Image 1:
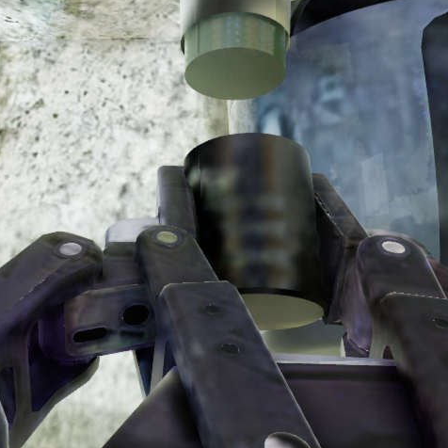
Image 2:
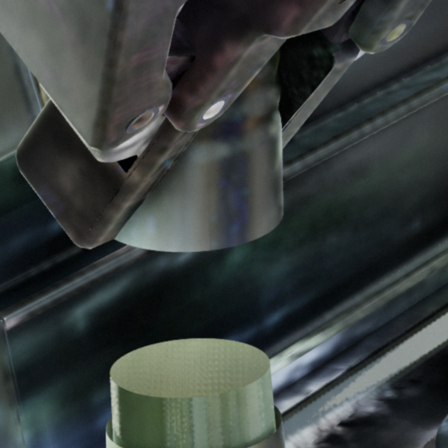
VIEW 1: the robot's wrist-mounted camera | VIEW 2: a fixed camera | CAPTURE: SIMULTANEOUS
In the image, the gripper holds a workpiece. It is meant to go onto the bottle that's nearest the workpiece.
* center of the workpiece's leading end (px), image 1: x=245, y=164
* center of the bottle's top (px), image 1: x=234, y=75
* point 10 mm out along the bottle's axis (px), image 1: x=234, y=107
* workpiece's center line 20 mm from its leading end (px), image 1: x=250, y=239
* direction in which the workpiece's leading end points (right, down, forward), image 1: [0.06, -0.85, 0.52]
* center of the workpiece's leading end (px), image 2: x=190, y=214
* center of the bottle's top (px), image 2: x=189, y=367
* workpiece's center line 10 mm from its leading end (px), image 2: x=188, y=158
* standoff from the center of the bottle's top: 29 mm
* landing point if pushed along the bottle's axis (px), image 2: x=201, y=376
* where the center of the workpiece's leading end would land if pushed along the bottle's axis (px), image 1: x=244, y=67

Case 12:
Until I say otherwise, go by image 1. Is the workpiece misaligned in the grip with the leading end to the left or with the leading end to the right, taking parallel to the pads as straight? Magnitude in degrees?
0°

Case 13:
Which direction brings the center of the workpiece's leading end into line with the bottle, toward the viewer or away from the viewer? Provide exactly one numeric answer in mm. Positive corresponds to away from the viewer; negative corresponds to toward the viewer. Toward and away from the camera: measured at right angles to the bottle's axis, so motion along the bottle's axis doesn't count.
4

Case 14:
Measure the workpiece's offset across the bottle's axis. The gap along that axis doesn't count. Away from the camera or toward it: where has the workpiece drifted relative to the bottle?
Toward it

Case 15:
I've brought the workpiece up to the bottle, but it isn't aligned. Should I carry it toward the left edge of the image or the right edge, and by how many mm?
The left edge, 3 mm

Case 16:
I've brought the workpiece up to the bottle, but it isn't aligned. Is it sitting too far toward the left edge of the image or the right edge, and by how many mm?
The right edge, 3 mm

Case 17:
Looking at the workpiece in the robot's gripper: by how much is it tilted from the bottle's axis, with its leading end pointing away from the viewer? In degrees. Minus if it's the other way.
4

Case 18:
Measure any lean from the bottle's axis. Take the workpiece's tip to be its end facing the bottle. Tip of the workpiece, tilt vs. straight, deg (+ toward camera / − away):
-4°

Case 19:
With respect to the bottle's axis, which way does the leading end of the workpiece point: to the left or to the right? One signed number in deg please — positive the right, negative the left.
-3

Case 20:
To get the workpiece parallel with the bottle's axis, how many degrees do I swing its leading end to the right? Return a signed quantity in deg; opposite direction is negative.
3
